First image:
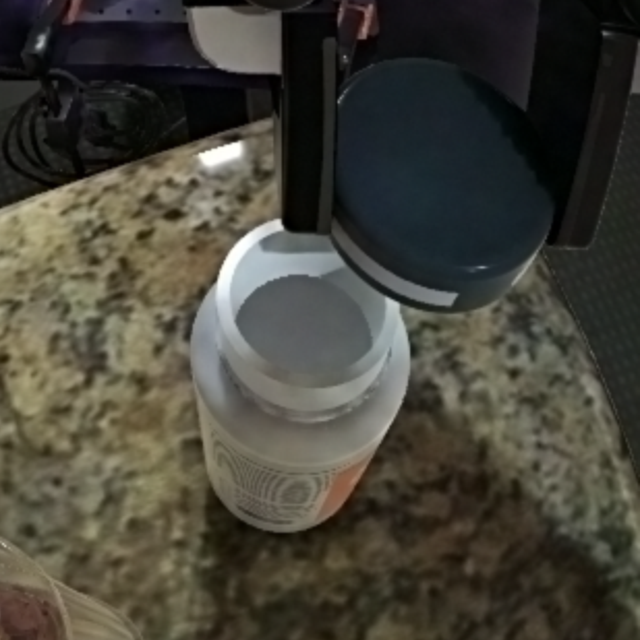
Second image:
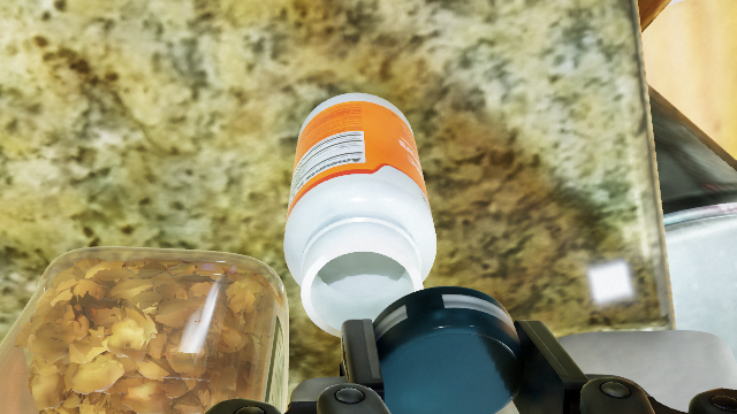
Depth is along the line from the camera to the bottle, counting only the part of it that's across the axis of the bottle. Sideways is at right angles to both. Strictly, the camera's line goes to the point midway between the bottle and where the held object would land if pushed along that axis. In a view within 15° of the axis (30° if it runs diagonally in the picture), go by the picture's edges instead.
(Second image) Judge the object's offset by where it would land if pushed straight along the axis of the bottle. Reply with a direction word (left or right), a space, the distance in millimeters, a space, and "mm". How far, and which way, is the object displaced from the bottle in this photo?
right 20.0 mm

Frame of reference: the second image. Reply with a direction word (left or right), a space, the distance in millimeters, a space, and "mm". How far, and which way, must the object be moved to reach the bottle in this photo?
left 20.0 mm

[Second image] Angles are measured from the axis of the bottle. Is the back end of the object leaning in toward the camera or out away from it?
away

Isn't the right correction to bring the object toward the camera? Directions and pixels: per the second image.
No
